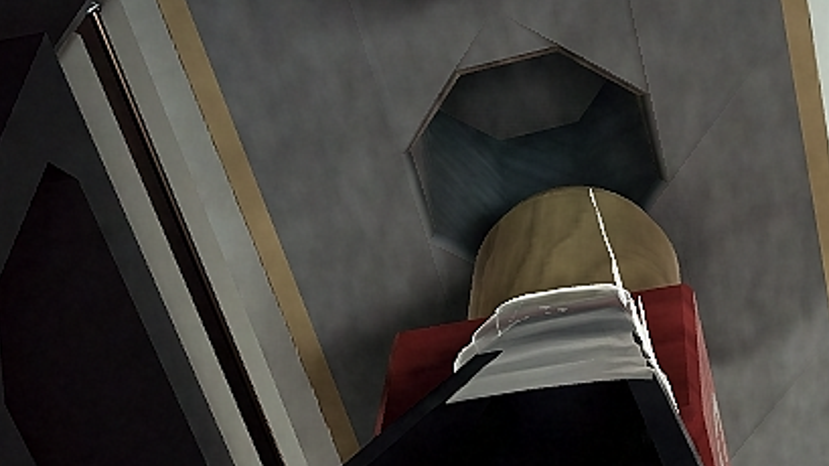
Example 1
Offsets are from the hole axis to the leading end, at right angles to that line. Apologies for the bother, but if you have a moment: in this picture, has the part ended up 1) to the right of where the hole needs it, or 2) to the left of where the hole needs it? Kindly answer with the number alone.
1

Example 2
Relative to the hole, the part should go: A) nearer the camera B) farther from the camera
A

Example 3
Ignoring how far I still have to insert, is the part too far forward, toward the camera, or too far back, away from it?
It's too far back.

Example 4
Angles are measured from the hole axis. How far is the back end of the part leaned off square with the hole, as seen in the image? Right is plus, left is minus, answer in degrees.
-7°

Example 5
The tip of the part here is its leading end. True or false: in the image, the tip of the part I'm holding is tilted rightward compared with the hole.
True
